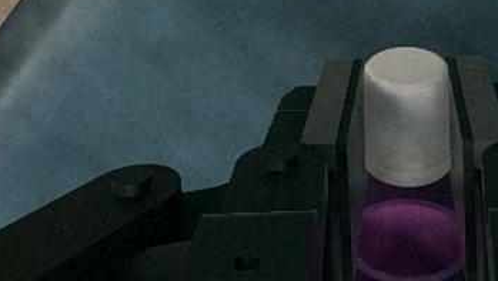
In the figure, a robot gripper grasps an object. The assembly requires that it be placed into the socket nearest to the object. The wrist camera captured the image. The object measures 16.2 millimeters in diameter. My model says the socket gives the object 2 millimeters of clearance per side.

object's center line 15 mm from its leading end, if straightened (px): (407, 80)

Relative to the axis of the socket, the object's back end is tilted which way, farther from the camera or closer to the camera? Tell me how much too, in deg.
closer, 5.5°
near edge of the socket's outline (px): (408, 277)

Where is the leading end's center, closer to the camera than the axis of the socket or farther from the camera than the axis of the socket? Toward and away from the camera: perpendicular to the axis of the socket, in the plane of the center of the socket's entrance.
farther
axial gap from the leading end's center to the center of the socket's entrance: 13.9 mm
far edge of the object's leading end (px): (407, 130)
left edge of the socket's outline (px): (351, 237)
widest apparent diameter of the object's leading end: 90 px
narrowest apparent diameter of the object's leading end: 57 px
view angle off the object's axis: 53.5°
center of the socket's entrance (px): (408, 238)
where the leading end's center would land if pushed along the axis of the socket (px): (408, 226)
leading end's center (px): (407, 157)
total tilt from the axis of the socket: 5.5°
